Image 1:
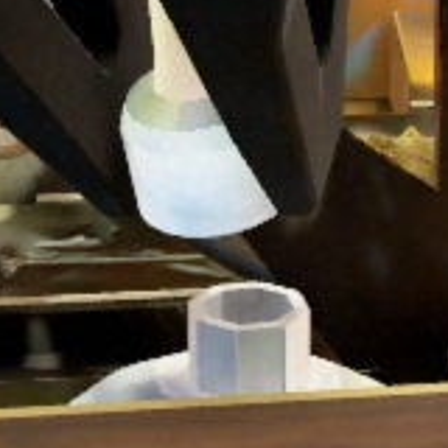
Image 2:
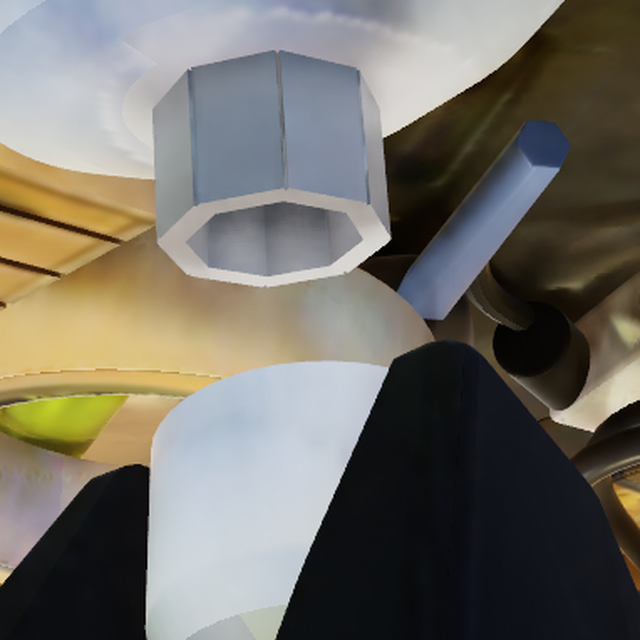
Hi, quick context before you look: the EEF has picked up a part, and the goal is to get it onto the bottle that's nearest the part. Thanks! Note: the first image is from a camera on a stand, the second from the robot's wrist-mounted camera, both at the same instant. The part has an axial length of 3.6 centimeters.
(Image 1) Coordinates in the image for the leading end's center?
[219, 190]
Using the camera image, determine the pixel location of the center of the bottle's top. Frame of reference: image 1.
[248, 305]
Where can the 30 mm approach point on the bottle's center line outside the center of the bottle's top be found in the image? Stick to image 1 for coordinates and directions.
[247, 21]
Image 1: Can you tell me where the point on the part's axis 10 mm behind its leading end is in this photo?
[201, 104]
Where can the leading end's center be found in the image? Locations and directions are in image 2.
[318, 455]
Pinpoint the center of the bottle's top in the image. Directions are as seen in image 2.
[274, 241]
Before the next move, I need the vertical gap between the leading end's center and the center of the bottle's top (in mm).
12.7
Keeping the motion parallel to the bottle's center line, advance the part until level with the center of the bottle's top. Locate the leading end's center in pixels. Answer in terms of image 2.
[302, 220]
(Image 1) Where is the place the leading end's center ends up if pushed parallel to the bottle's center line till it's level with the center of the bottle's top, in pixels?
[221, 307]
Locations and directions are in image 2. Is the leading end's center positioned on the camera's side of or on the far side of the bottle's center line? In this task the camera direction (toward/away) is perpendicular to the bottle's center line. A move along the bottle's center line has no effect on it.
Camera's side
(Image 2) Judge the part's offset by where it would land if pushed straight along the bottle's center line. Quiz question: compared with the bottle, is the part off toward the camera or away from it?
Toward it
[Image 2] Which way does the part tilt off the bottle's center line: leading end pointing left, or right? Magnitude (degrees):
2° right
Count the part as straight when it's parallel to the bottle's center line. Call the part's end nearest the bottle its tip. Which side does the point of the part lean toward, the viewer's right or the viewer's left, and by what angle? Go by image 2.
The viewer's right, 2°
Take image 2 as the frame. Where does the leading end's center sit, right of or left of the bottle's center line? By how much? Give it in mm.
1.5 mm right
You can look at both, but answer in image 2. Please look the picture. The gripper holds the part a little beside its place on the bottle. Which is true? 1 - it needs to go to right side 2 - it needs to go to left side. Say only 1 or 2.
2
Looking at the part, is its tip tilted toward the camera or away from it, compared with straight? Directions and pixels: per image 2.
away
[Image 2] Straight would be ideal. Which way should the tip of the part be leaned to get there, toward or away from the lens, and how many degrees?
Toward the lens, 15°
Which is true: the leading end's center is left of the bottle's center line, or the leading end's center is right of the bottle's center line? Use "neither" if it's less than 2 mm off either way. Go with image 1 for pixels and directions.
Left
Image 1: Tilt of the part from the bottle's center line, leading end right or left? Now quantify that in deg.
10° right
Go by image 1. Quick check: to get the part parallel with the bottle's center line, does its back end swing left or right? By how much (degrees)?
10° right
